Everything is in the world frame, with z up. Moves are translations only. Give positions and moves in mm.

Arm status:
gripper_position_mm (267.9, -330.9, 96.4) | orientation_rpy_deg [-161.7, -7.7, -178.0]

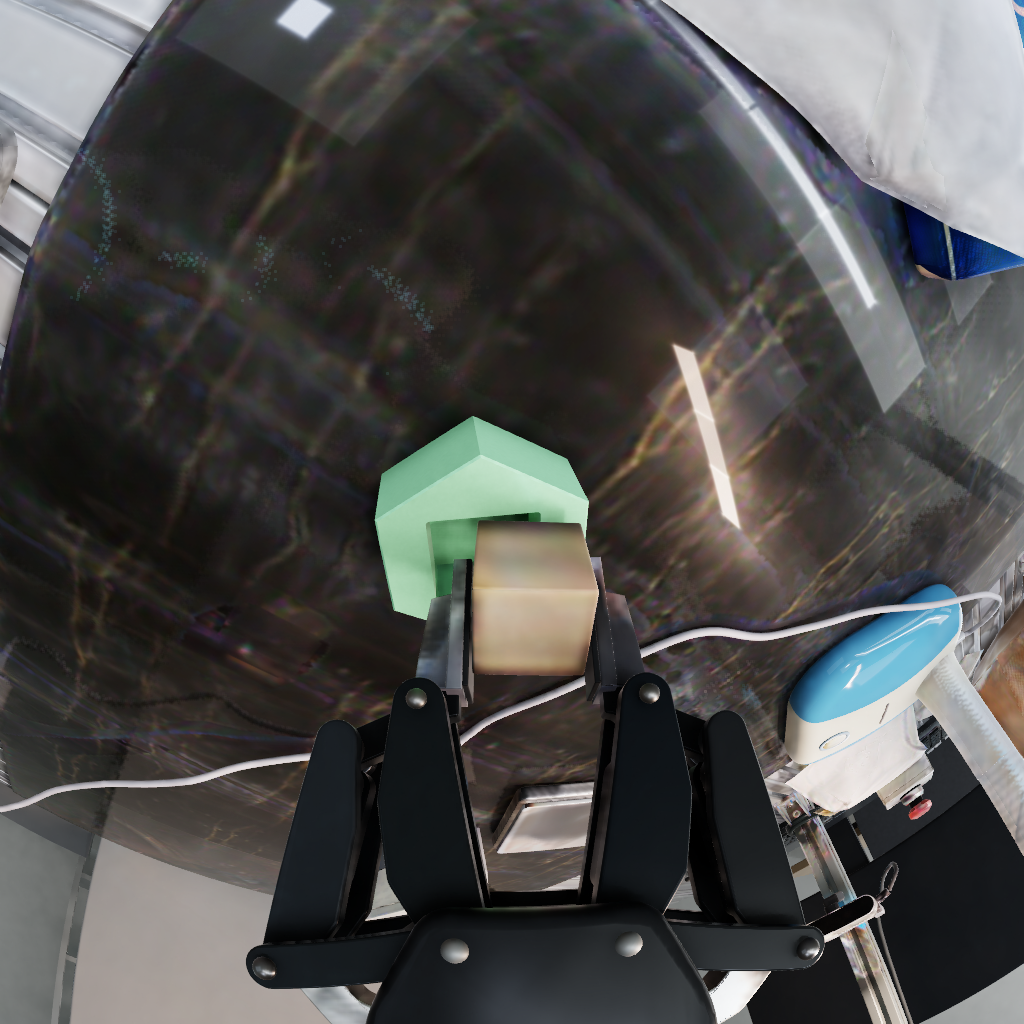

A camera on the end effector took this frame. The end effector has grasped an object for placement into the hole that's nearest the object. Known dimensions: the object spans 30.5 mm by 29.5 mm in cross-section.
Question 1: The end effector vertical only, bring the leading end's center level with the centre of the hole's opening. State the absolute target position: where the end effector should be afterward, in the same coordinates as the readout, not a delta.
(267.9, -330.9, 93.1)
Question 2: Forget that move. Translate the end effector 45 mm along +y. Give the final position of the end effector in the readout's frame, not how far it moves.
(267.9, -285.9, 96.4)
